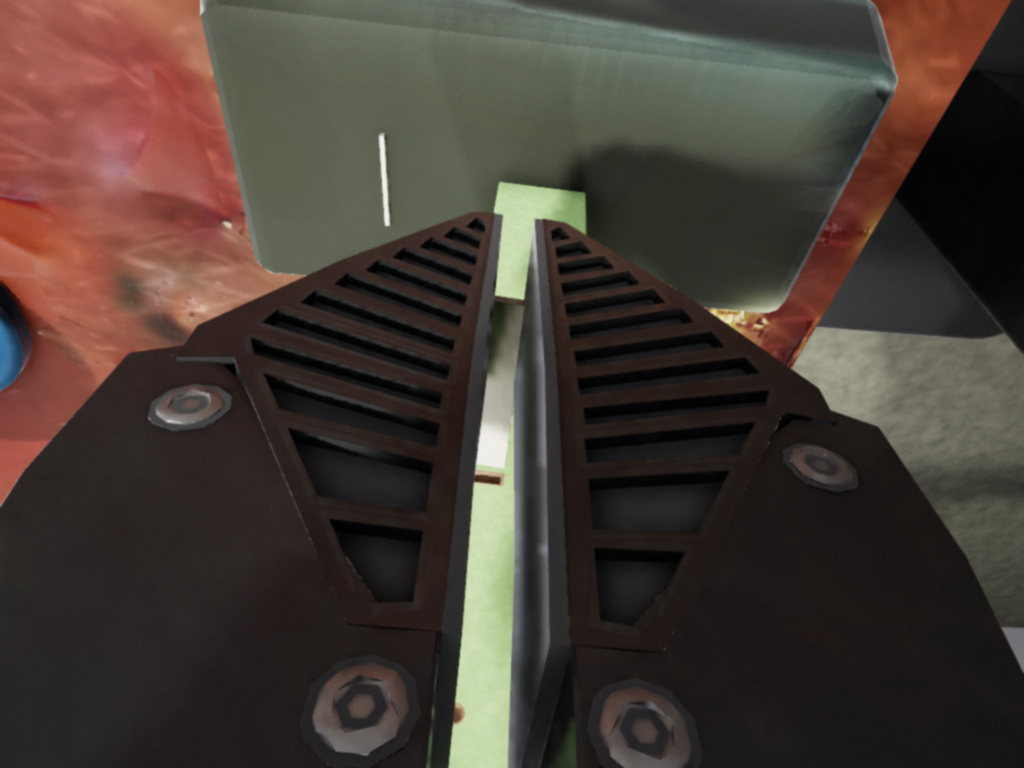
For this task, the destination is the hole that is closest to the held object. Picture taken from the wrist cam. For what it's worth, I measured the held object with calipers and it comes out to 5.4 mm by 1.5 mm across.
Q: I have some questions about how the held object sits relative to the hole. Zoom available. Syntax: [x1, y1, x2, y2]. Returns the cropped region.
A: [310, 310, 580, 580]
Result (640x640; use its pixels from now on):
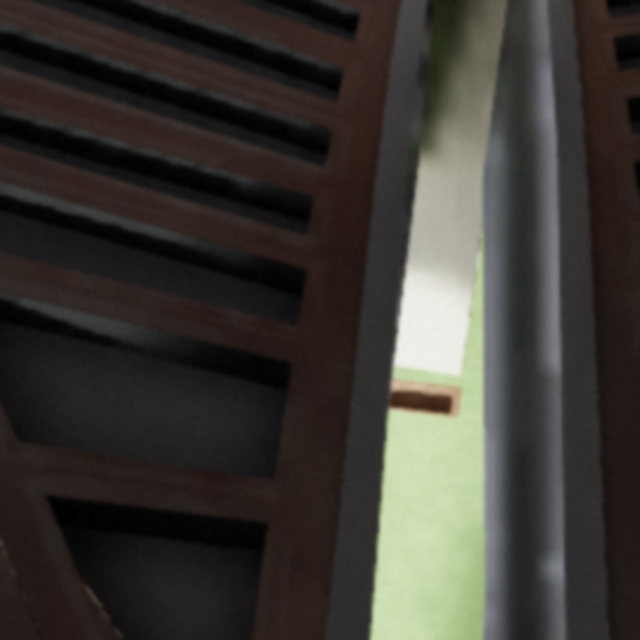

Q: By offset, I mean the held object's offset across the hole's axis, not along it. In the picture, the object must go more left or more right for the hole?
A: More left

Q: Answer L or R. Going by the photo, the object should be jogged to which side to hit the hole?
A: L

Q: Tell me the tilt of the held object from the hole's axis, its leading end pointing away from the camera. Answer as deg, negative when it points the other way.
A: -5

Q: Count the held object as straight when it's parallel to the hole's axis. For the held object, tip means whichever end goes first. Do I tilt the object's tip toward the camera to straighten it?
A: No.

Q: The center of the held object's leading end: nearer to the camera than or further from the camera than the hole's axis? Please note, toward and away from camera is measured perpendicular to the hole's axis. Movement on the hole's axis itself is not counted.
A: Nearer

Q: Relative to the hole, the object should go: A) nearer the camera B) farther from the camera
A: B

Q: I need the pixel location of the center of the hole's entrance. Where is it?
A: [414, 397]

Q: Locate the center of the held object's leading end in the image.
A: [427, 364]

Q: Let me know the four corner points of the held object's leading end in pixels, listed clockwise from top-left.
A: [394, 351], [463, 362], [461, 377], [391, 365]

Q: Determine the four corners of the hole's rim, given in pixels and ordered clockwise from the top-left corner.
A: [378, 380], [454, 389], [451, 414], [374, 405]

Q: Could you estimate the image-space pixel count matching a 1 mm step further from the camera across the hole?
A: 9.8

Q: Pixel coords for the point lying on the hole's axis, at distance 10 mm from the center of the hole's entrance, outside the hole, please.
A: [422, 324]

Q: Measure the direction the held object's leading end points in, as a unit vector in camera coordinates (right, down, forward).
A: [-0.10, 0.75, 0.65]

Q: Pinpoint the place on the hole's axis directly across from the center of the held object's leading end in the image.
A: [424, 307]

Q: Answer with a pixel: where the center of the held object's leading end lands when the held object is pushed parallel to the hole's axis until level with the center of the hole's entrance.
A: [417, 452]
